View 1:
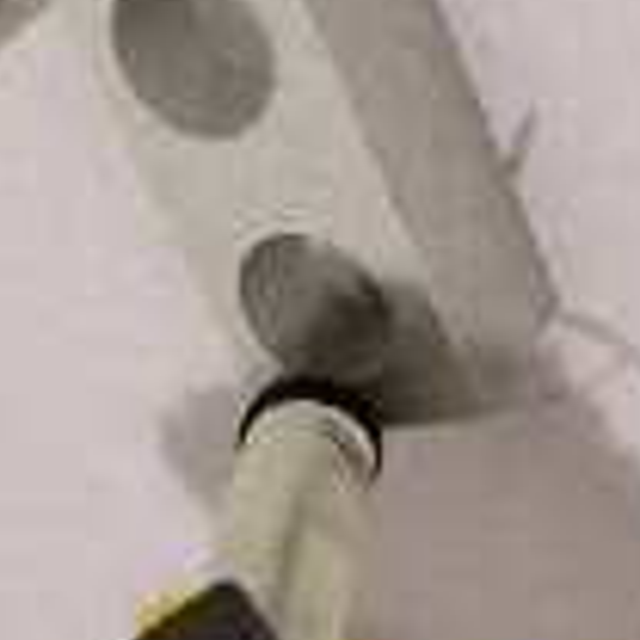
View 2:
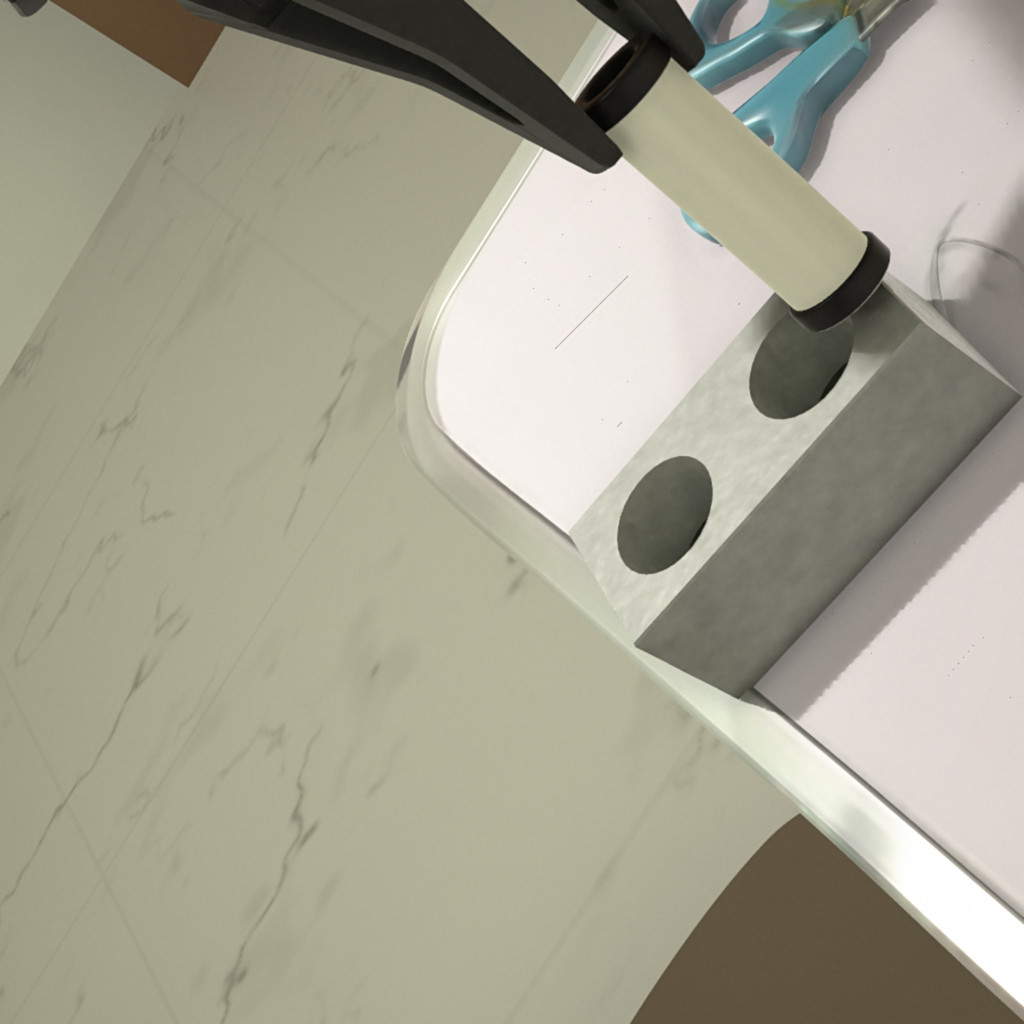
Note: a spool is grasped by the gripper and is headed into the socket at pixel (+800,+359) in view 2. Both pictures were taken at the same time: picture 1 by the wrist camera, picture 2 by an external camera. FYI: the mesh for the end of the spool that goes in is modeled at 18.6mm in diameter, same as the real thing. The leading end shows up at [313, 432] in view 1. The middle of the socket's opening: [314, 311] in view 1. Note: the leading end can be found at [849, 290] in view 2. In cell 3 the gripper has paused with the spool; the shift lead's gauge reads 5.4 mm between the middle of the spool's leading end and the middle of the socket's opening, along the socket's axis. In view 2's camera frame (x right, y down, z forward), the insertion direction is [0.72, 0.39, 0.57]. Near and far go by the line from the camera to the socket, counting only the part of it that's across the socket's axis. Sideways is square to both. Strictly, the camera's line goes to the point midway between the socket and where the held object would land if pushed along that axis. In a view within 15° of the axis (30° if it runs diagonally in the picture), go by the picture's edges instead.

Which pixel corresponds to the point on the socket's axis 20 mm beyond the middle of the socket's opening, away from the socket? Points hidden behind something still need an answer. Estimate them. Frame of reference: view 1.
[234, 402]
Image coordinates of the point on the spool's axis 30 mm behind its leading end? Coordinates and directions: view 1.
[278, 596]
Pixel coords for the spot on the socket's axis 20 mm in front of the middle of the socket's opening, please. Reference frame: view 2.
[722, 306]
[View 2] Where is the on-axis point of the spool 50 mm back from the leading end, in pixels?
[633, 83]
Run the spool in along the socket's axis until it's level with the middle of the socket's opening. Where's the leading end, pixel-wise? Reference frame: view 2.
[869, 305]
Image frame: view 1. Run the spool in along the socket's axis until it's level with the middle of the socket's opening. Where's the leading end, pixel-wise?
[332, 408]
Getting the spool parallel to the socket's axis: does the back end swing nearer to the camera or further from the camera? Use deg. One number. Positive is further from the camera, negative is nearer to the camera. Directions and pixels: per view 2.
-19
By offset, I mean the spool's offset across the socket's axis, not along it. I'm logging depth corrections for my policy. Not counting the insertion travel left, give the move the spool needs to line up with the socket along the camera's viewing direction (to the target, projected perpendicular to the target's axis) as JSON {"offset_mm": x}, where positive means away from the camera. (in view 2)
{"offset_mm": 6.3}
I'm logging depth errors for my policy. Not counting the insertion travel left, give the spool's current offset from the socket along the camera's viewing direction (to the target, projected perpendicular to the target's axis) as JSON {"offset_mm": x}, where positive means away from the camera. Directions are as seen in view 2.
{"offset_mm": -6.3}
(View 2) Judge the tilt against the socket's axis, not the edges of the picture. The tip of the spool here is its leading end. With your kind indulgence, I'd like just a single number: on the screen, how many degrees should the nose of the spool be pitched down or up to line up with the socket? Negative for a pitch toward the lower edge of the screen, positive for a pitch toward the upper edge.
+7°
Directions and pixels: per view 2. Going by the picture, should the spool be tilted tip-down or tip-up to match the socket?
tip-up
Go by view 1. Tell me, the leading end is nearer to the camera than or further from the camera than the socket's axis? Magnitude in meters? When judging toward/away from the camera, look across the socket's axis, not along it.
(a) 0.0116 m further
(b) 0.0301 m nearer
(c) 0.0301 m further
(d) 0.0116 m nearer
a
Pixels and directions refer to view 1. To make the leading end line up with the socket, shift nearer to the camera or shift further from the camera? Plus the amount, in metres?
Nearer, 0.0116 m
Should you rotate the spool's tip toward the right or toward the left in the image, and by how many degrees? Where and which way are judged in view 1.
Toward the right, 15°
